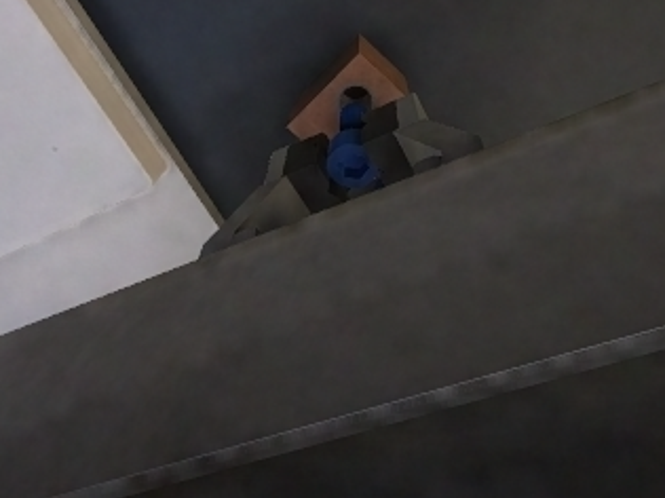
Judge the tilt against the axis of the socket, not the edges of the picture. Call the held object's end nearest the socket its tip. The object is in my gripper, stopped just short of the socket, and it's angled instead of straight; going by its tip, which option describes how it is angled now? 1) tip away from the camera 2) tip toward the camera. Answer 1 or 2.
2

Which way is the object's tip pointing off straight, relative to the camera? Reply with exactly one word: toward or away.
toward

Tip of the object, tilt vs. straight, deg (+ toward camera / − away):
6°

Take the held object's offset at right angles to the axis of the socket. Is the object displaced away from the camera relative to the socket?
Yes
